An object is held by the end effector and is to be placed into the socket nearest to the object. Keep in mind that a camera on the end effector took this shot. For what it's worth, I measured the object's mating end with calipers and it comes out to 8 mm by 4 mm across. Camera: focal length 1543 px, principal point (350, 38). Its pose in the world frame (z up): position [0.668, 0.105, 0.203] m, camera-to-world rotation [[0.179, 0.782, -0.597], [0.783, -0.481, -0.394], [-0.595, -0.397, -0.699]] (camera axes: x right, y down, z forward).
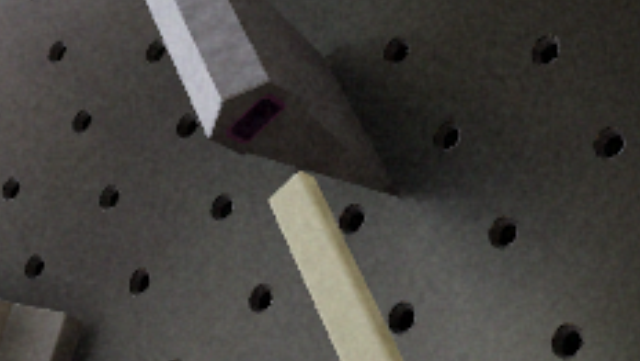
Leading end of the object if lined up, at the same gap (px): (298, 205)
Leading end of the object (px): (290, 187)

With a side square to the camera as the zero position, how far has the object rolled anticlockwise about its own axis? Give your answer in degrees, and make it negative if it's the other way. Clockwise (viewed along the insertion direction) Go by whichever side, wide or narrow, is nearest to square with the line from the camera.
27
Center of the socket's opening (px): (255, 119)
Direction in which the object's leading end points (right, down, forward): [-0.35, -0.63, 0.69]
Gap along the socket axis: 21 mm

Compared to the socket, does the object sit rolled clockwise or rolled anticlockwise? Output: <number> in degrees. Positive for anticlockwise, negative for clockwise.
1

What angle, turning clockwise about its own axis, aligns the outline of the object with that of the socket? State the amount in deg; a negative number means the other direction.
1

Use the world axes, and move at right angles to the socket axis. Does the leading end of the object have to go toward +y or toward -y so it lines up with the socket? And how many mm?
2 mm -y

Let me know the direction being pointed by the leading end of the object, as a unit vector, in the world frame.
[-0.97, -0.25, -0.02]

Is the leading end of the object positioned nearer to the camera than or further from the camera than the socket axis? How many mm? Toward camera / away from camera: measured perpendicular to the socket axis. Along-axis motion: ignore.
5 mm nearer

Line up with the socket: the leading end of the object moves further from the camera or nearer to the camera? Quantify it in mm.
5 mm further

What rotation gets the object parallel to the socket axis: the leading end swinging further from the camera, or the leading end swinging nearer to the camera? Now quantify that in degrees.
1° nearer

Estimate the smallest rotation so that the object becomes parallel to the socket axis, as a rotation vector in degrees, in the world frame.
[0, 1, 0]

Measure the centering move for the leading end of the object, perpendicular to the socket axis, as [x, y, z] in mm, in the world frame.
[0.6, -2.3, -4.7]

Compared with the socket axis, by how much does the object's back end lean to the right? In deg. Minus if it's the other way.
-1
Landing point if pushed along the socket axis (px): (247, 100)
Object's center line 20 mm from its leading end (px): (333, 278)
